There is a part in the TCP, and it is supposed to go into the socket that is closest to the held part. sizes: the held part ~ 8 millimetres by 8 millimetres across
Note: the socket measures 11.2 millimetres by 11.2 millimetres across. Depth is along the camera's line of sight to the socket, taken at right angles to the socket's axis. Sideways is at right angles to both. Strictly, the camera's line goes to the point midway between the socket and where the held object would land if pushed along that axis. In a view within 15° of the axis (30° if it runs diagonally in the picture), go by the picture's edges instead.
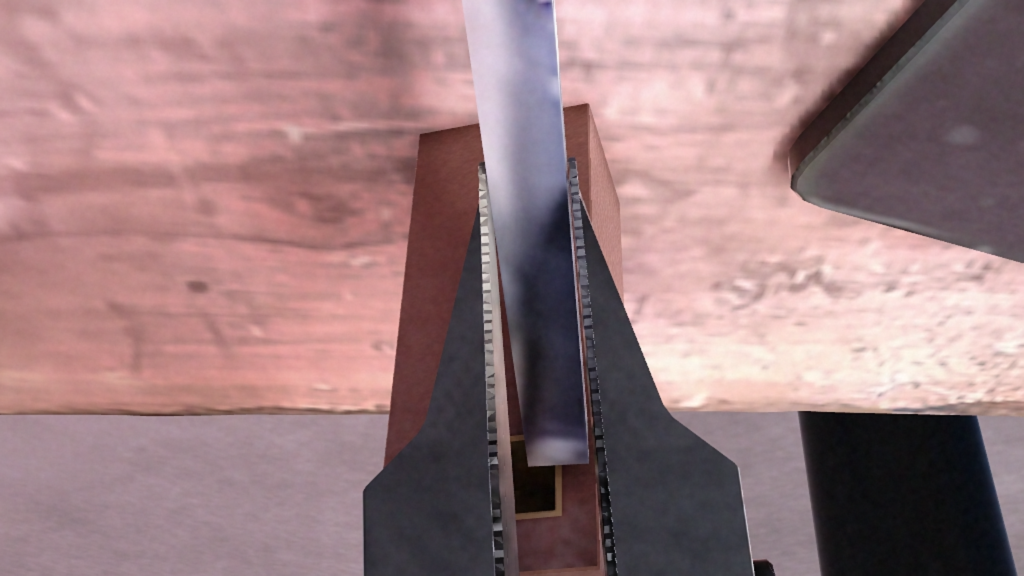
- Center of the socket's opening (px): (516, 476)
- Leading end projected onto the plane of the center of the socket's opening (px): (571, 466)

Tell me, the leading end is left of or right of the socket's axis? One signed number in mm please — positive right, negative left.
+7.3

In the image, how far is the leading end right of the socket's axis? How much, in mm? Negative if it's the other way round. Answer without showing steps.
+7.3

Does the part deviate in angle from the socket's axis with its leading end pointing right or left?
Left

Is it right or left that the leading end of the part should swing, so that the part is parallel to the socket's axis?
Right
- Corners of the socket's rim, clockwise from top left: (480, 444), (555, 436), (555, 510), (476, 517)
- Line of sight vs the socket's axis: 29.9°

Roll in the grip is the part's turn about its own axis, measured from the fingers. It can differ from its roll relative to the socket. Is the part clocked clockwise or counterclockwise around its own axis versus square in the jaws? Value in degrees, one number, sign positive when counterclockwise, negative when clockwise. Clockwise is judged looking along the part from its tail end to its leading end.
-2.4

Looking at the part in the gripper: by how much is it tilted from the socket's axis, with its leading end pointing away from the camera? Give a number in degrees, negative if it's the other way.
-6.5

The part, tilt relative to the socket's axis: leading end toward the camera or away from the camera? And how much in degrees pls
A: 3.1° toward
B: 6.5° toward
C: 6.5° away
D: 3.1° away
B
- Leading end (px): (558, 441)
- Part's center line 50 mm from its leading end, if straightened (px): (434, 207)

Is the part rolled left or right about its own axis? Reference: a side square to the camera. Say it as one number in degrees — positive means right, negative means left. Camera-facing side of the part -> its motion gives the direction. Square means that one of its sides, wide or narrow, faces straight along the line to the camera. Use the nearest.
-4.3

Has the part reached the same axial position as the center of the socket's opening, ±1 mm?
No
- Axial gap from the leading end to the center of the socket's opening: 7.7 mm

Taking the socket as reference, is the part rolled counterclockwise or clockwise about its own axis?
Counterclockwise
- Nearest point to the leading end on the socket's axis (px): (501, 452)
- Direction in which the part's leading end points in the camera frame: [0.10, 0.74, 0.67]
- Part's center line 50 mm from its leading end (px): (523, 127)
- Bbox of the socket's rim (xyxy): [476, 436, 555, 517]
